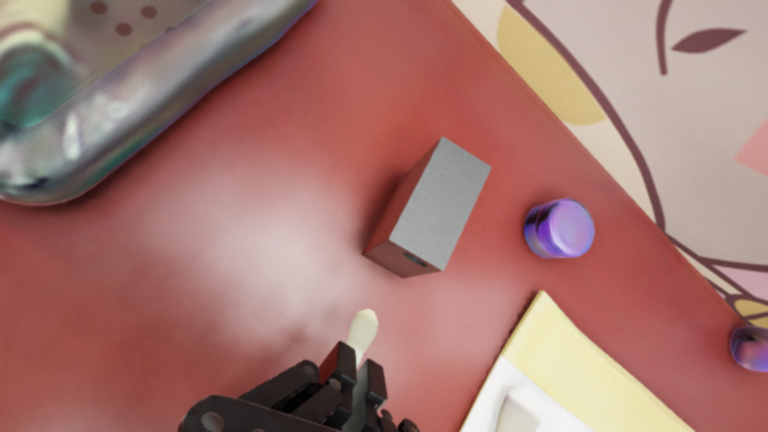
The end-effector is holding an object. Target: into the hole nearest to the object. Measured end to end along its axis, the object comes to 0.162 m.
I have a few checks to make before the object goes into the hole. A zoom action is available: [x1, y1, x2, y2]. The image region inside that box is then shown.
[320, 220, 460, 360]
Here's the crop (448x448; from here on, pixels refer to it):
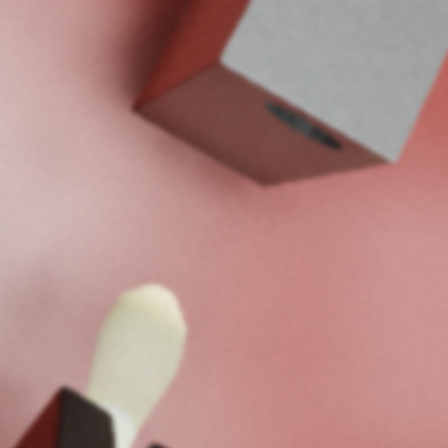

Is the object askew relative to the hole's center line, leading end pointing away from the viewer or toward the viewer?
Away

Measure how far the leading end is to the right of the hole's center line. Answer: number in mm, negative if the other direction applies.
-7

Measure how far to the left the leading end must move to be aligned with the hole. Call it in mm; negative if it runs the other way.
-7

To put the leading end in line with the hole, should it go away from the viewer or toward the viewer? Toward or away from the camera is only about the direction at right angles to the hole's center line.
Toward

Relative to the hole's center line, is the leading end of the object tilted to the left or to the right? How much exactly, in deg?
Left, 5°

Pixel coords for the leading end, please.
[162, 292]

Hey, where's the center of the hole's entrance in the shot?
[303, 126]

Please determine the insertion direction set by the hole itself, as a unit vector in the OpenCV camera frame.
[0.45, -0.84, 0.30]

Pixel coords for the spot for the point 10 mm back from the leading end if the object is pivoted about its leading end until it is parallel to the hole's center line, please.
[125, 364]

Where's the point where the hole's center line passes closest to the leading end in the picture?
[211, 314]

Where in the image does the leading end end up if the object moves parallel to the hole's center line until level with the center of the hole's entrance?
[254, 110]
